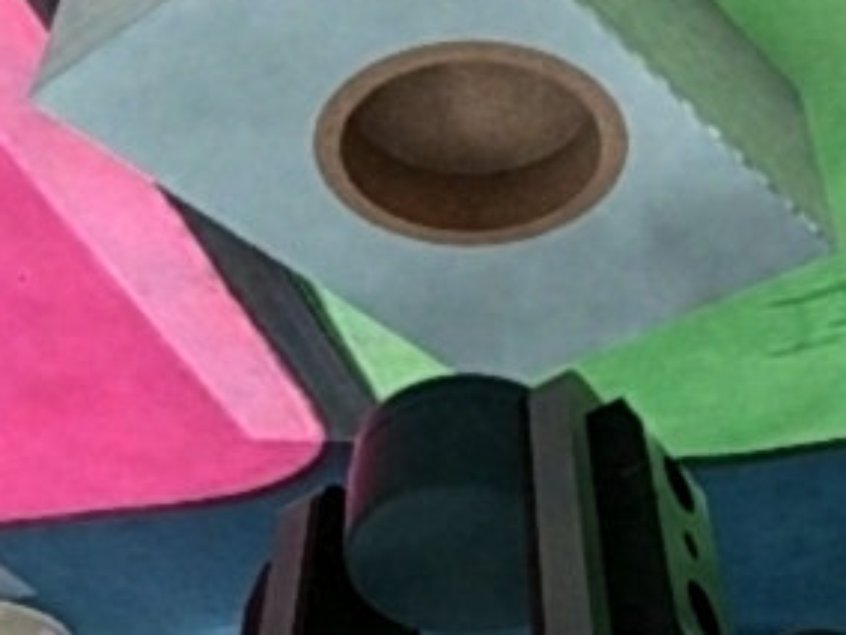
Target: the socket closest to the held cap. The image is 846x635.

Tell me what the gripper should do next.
Tilt the held cap's rear end 14° further from the camera, pivoting on its leading end. Move the held cap 23.6 mm nearer to the camera. Then guide it straight in.
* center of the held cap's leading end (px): (467, 450)
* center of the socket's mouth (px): (470, 152)
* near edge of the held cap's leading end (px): (468, 368)
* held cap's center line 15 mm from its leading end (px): (466, 550)
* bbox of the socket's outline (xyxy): [339, 60, 601, 231]
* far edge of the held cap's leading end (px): (467, 525)
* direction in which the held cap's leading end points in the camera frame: [0.01, -0.51, 0.86]
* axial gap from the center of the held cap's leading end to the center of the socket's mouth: 30.3 mm
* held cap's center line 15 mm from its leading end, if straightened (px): (468, 566)
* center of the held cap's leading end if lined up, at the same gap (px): (471, 352)
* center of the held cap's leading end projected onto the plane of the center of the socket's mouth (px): (467, 256)
